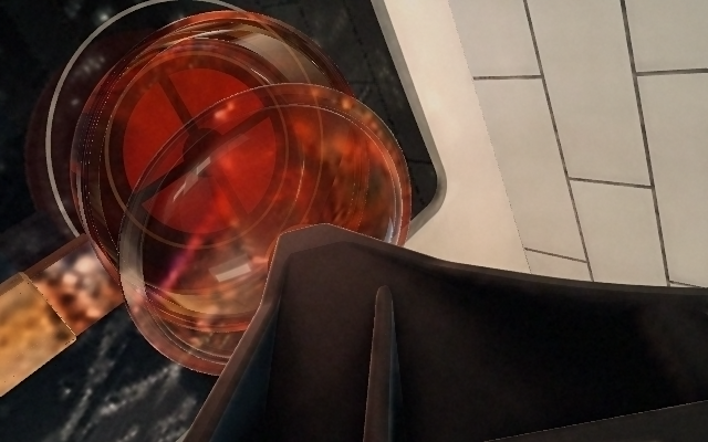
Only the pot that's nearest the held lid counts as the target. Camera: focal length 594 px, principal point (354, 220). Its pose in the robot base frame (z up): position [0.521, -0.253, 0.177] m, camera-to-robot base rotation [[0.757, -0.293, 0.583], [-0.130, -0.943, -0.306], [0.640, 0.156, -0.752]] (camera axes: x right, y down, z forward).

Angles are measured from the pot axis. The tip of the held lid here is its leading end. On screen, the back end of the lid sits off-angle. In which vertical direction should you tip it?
Up
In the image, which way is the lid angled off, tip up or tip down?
Tip up
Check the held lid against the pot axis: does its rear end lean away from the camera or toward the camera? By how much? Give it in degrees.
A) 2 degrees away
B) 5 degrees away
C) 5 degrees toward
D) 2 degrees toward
D
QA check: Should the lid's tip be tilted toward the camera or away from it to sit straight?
The tip should be tilted 2° toward the camera.
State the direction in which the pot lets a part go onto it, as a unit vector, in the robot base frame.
[0.00, 0.00, -1.00]
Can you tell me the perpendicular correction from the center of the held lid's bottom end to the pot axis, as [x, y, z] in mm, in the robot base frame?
[1.2, 15.3, 0.0]
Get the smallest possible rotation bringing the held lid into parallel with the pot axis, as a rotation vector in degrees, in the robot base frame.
[-12, 9, 0]
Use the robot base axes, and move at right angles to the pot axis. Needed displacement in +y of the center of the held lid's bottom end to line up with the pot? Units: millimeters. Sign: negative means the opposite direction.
15.3
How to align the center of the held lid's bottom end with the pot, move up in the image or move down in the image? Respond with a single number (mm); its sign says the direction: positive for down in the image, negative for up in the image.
-13.9
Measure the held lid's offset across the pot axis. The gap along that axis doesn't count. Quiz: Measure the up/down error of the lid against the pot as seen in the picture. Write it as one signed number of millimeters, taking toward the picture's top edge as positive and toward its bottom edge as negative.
-13.9 mm
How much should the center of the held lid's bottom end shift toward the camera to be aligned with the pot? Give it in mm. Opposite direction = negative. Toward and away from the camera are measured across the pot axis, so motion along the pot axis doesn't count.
6.5
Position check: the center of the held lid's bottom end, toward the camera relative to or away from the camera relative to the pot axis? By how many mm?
away, 6.5 mm
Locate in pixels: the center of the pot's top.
(246, 177)
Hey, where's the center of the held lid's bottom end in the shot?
(280, 239)
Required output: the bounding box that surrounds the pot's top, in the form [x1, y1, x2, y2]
[87, 17, 361, 324]
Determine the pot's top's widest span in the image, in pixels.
307 px
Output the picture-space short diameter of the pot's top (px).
272 px
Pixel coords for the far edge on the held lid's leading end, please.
(391, 266)
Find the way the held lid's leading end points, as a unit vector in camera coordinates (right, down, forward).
[-0.52, -0.39, 0.76]
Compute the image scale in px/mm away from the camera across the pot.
3.2
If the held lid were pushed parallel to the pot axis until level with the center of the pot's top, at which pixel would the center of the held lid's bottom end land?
(253, 230)
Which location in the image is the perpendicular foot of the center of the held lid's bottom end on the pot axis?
(274, 183)
